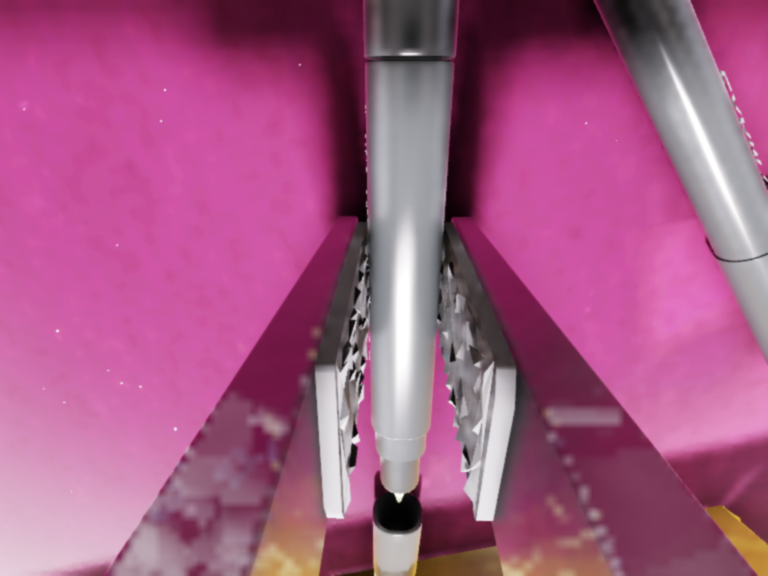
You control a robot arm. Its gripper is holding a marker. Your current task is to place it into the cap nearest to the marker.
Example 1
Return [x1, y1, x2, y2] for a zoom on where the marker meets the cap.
[320, 396, 500, 576]
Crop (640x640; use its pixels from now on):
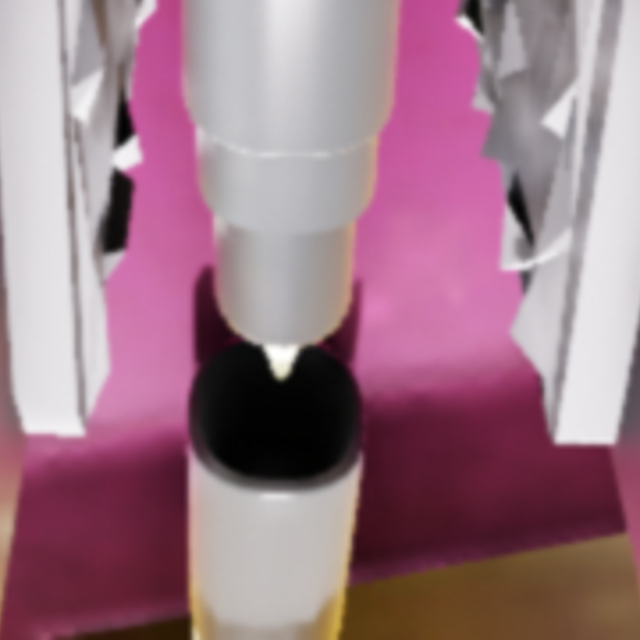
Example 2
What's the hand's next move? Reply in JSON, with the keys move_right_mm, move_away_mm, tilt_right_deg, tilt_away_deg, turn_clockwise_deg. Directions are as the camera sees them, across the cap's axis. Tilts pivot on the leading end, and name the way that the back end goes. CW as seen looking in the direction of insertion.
{"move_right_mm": -0.2, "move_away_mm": -2.3, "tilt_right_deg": 1, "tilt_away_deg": 1, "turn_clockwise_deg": 0}
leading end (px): [281, 371]
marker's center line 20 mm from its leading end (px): [285, 182]
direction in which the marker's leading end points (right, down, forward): [0.00, 0.90, 0.44]
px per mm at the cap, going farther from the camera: 11.7
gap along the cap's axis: 1 mm
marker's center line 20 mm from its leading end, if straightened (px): [292, 177]
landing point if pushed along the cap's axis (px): [280, 380]
